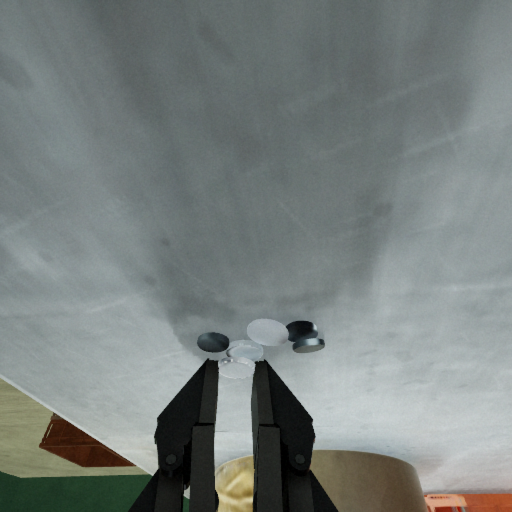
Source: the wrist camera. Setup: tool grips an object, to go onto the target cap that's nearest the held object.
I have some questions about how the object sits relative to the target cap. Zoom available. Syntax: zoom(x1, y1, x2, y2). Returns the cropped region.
zoom(180, 290, 290, 400)
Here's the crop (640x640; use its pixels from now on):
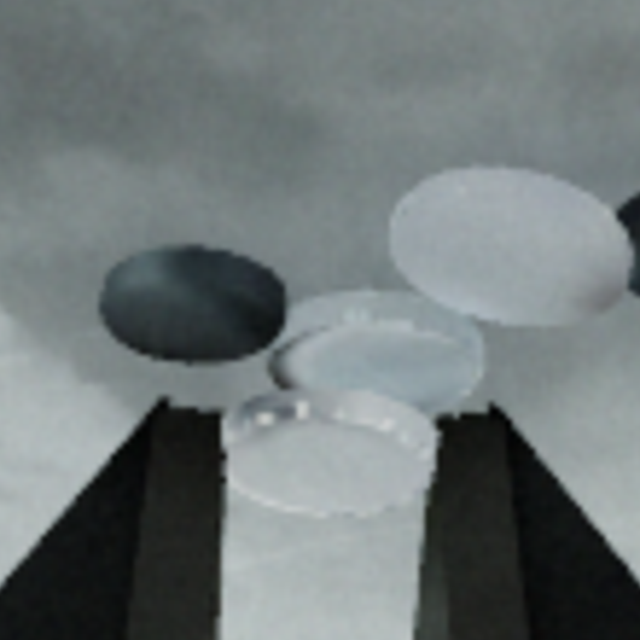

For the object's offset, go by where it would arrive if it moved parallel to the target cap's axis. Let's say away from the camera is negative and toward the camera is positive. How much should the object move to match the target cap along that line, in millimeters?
+2 mm

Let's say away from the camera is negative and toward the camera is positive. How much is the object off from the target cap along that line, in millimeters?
-2 mm
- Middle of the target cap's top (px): (374, 374)
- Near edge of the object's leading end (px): (331, 386)
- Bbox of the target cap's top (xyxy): [263, 319, 483, 425]
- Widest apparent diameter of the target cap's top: 220 px
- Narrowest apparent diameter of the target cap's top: 106 px
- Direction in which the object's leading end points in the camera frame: [0.03, -0.71, 0.70]
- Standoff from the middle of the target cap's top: 5 mm
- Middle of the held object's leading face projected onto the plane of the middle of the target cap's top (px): (332, 383)
